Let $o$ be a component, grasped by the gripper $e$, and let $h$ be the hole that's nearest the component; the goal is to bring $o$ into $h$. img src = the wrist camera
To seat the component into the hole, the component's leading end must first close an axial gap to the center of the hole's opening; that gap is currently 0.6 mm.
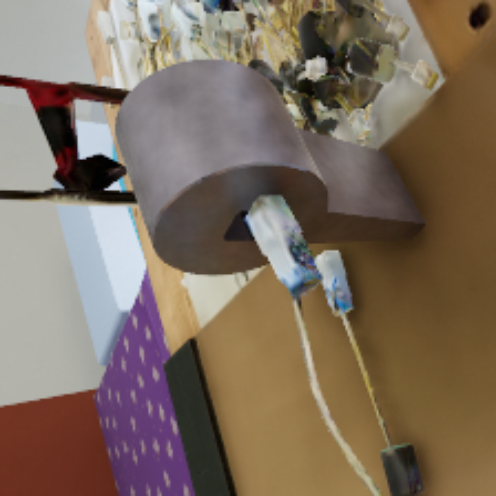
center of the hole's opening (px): [247, 226]
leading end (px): [262, 207]
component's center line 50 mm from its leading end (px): [344, 348]
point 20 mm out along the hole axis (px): [269, 280]
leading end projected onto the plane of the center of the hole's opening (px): [262, 205]
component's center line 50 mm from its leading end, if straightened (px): [327, 354]
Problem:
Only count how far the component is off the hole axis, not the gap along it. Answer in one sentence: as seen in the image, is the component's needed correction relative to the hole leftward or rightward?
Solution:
Its needed correction is leftward.
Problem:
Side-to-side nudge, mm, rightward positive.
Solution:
-6 mm
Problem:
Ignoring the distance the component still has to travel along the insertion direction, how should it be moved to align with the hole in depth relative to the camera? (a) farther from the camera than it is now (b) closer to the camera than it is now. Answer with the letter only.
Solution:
a
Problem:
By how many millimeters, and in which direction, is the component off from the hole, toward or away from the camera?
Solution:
8 mm toward the camera
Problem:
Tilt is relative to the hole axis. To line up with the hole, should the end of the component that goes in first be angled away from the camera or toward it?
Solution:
away
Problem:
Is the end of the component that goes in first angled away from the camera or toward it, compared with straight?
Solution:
toward
